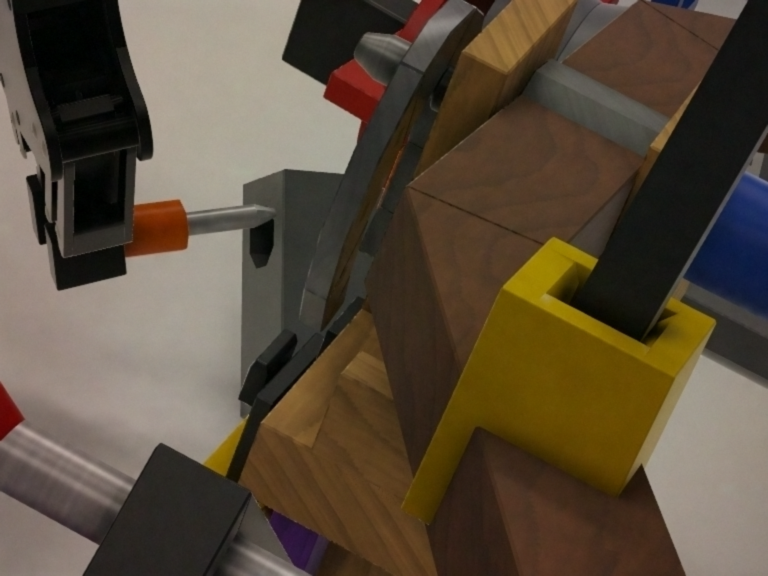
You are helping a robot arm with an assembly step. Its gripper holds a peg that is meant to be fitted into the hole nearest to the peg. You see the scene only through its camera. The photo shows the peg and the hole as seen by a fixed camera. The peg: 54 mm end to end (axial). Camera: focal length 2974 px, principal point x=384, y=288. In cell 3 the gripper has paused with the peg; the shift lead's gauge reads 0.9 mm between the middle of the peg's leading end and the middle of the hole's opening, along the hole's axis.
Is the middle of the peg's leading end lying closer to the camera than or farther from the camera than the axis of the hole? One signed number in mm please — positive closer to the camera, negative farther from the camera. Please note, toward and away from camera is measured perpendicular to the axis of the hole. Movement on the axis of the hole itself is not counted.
10.3
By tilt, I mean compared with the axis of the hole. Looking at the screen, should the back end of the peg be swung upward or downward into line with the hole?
upward
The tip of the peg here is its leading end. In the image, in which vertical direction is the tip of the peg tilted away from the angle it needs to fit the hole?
Up
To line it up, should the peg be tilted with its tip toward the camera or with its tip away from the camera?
Tilt it 5° with its tip away from the camera.
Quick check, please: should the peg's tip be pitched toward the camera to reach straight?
No
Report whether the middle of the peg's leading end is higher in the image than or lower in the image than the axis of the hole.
Higher
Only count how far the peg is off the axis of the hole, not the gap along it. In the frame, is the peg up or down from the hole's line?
It's up from the line in the frame.
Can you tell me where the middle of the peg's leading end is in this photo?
x=275, y=213
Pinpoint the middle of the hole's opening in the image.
x=261, y=237
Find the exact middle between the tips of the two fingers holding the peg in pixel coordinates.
x=79, y=251
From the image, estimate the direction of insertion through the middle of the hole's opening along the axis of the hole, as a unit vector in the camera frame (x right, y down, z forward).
[0.90, 0.06, 0.43]
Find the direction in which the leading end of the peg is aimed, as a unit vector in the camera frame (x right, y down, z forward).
[0.93, -0.13, 0.34]
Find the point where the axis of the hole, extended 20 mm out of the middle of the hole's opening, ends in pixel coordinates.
x=191, y=231
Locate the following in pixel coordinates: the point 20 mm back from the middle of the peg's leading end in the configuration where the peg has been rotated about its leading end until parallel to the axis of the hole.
x=205, y=207
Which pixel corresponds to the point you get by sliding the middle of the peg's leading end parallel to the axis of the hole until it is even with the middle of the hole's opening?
x=278, y=213
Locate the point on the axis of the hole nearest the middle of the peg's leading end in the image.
x=258, y=236
